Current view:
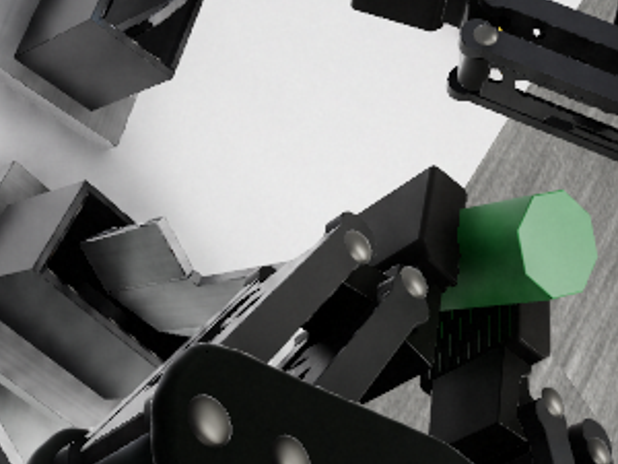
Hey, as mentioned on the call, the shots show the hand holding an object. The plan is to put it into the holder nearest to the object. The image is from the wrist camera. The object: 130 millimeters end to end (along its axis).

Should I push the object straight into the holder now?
No. Swing the object's rear end 9° further from the camera, pivoting on its leading end. Then slide it straight in.
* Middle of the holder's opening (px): (139, 289)
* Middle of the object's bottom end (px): (147, 287)
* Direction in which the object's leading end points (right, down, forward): [-0.53, 0.10, 0.84]
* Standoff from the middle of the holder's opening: 2.8 mm
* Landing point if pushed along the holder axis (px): (140, 288)
